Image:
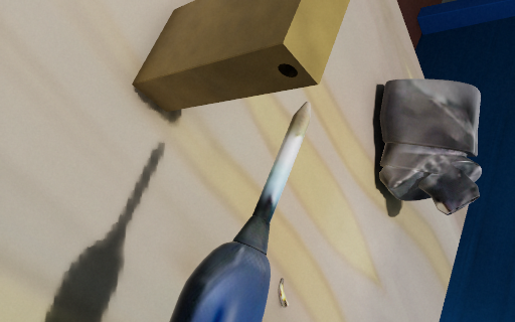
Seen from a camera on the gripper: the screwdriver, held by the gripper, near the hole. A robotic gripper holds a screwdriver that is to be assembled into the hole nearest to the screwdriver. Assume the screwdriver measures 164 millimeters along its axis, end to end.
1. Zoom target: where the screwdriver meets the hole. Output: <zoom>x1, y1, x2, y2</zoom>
<zoom>220, 30, 370, 180</zoom>
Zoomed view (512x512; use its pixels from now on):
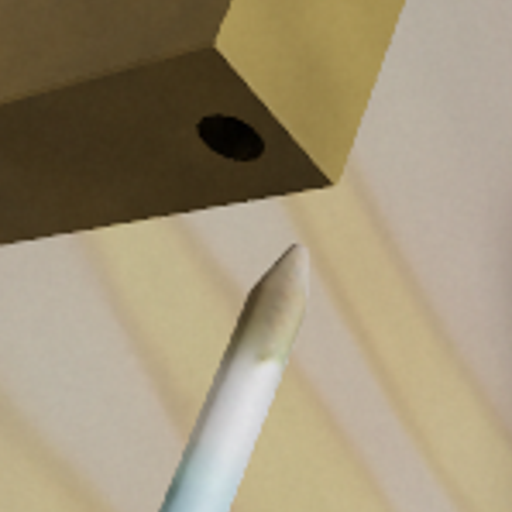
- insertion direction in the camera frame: [0.34, -0.86, 0.38]
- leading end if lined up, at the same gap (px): (202, 208)
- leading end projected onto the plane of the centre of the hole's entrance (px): (326, 175)

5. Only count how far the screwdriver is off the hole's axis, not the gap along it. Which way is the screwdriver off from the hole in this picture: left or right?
right

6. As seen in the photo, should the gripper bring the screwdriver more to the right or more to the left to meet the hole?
It should bring it more to the left.

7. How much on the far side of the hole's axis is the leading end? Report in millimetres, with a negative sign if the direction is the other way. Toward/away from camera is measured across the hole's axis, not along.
0.1
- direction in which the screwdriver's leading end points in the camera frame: [0.35, -0.88, 0.33]
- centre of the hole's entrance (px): (230, 138)
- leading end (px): (300, 246)
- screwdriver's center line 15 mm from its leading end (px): (247, 385)
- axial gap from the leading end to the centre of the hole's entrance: 8.3 mm

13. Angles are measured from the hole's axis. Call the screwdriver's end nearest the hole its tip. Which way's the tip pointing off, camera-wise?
Toward the camera.
